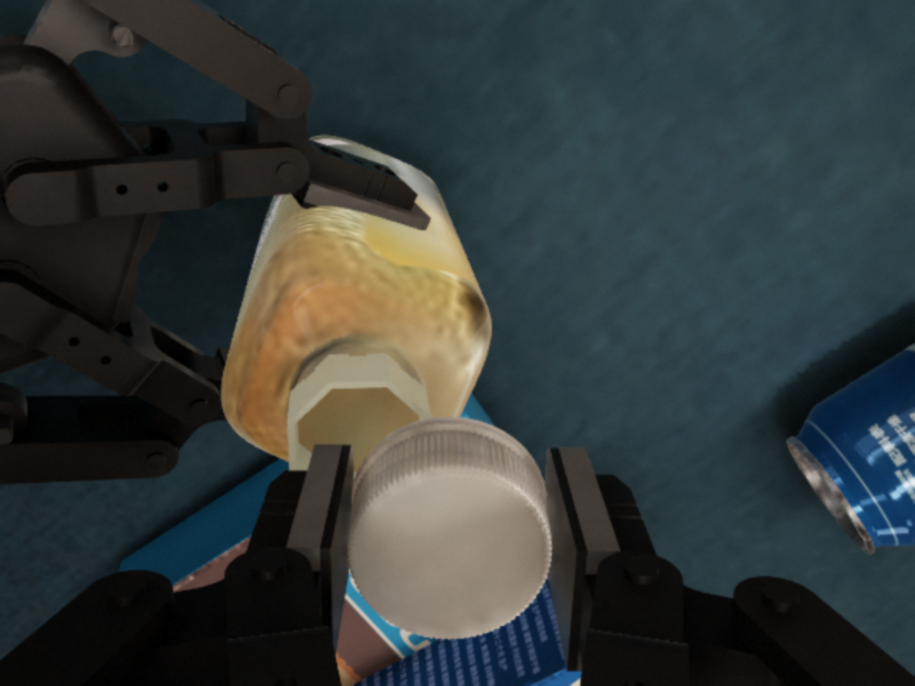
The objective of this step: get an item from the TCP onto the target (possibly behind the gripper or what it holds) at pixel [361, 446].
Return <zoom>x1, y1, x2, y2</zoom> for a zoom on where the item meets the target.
<zoom>130, 126, 690, 686</zoom>
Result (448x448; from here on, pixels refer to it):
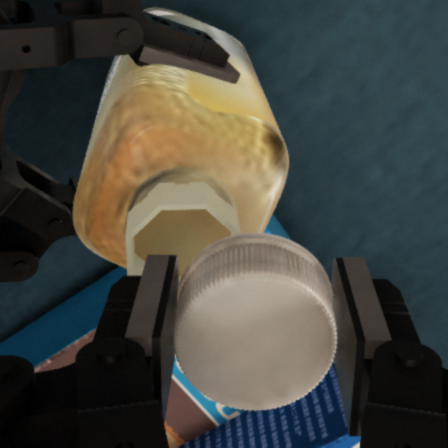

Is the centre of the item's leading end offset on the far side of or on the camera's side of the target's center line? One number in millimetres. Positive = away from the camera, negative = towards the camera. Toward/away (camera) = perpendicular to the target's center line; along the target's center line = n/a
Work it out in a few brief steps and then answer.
Leading end at [254, 302], target at [184, 256]
Gap along the axis ≈ 20.2 mm
Pushed straight on, it lands at [245, 262]
Its miss has a component of 14.5 px away from the camera
Scale that way ≈ 3.44 px/mm
Offset = 14.5 / 3.44 = 4.2 mm
=> 4.2

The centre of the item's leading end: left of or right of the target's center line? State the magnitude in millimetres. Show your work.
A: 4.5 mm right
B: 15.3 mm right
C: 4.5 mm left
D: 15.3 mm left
Leading end at [254, 302], target at [184, 256]
Gap along the axis ≈ 20.2 mm
Pushed straight on, it lands at [245, 262]
Its miss has a component of 59.6 px right
Scale that way ≈ 3.9 px/mm
Offset = 59.6 / 3.9 = 15.3 mm
=> B

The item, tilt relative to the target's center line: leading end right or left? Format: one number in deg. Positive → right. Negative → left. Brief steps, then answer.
Leading end at [254, 302]
10 mm back along its center line: [255, 325]
If it were straight, that would be at [259, 326]
The difference has a component of 4.0 px left
At about 4.48 px/mm, that's 4.0 / 4.48 = 0.9 mm
Its rear end leans asin(0.9 / 10) = 5° that way, so its leading end points right
=> 5

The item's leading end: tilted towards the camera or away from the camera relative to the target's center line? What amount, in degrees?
2 degrees away

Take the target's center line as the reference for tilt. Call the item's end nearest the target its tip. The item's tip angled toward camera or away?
away

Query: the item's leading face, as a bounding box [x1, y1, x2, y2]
[176, 232, 332, 368]

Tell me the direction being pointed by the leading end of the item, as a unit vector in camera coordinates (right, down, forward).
[-0.03, -0.36, 0.93]
